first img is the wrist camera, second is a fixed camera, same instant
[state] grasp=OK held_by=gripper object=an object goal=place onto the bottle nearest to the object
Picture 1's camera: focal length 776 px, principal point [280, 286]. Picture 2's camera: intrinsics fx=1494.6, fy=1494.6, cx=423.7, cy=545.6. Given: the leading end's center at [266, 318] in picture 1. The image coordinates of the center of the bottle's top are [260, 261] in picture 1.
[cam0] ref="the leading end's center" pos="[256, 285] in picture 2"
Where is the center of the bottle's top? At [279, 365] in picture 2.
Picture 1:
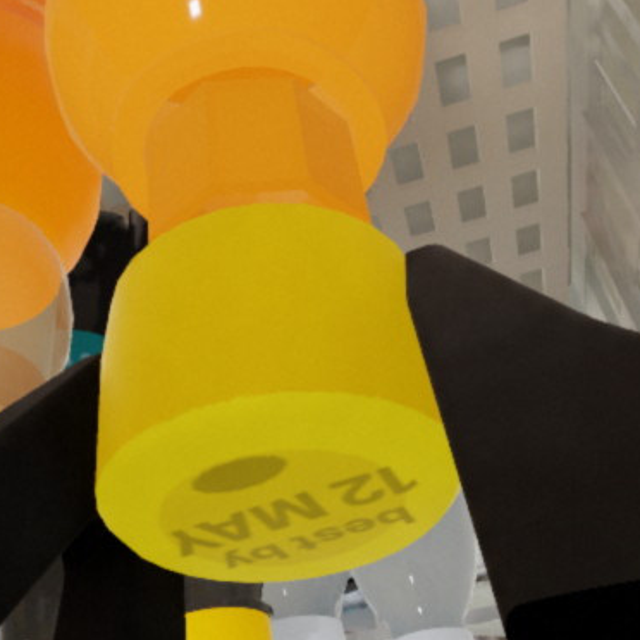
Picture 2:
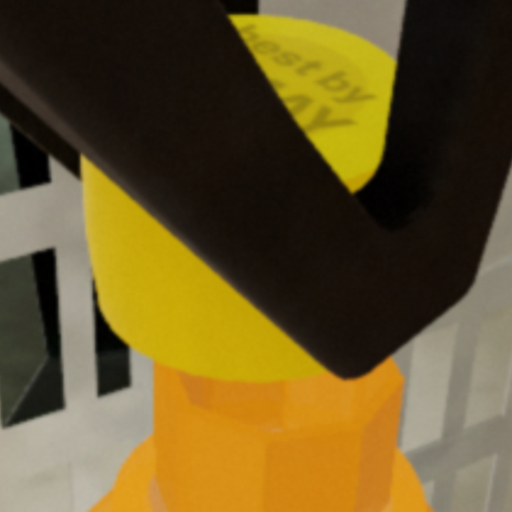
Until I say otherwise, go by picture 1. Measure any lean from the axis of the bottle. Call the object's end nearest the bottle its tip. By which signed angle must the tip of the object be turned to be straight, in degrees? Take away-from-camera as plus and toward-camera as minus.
-3°
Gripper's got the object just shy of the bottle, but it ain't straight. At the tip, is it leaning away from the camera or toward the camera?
Away
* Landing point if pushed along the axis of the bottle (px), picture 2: [253, 370]
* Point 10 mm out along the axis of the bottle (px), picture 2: [284, 272]
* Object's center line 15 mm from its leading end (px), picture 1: [280, 466]
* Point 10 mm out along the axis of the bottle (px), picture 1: [270, 342]
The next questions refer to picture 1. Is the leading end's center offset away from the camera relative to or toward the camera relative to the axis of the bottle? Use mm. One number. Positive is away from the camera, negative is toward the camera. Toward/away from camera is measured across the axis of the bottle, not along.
-3
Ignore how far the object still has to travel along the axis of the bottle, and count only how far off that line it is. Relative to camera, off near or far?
Near
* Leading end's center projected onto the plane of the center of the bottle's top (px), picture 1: [258, 243]
